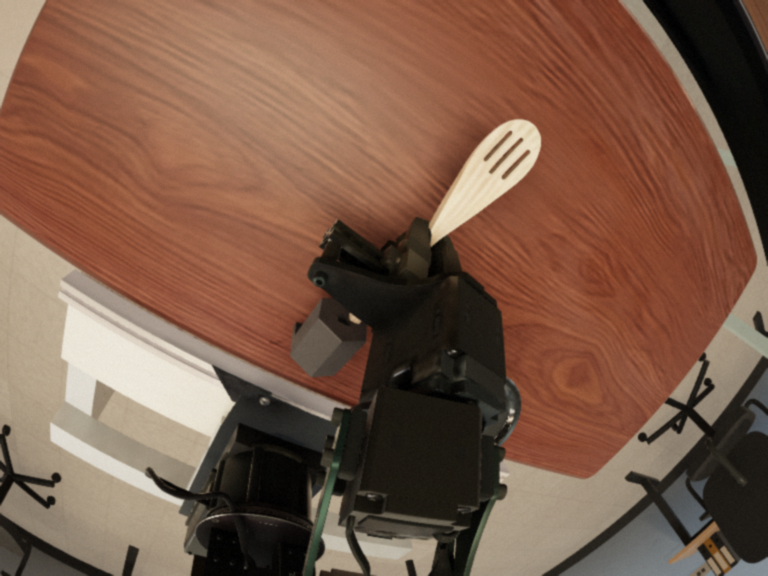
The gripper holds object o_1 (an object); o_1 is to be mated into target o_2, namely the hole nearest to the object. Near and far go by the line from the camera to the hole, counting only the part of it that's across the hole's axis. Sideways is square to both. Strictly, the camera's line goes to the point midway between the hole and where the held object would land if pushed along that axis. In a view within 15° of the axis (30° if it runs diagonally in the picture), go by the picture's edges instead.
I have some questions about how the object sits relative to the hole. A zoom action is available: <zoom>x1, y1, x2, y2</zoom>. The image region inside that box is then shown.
<zoom>300, 270, 400, 370</zoom>
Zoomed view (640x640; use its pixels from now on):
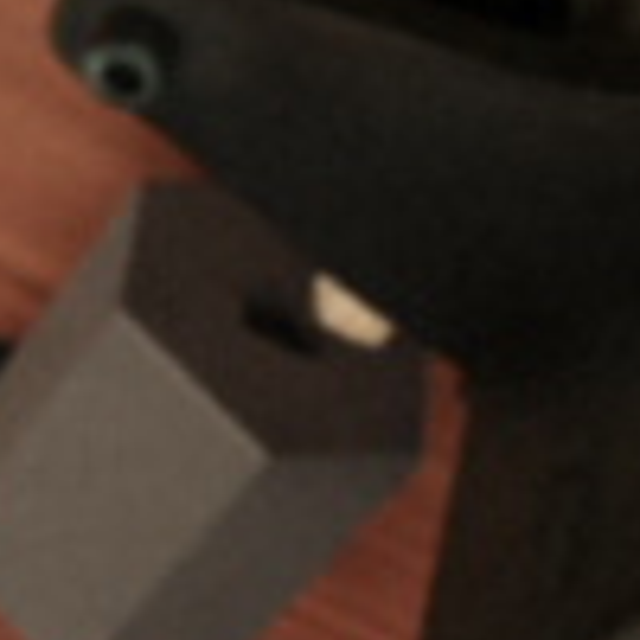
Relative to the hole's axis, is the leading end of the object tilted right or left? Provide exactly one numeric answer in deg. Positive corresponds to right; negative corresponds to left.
-2
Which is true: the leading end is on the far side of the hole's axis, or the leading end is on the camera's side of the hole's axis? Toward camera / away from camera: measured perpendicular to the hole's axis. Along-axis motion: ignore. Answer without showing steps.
far side
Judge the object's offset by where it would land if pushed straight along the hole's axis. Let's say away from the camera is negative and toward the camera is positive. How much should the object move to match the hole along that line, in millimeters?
+4.2 mm
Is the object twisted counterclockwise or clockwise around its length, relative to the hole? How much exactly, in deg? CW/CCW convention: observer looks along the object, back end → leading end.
Unclear from this view: probably between 8° clockwise and 27° counterclockwise. A closer look or another angle would help.
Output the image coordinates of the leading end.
(342, 316)
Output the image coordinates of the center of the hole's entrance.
(283, 315)
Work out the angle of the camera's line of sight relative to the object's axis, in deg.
60°
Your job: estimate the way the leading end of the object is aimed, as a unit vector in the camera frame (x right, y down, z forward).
[-0.63, 0.67, 0.40]
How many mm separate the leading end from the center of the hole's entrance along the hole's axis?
1.1 mm
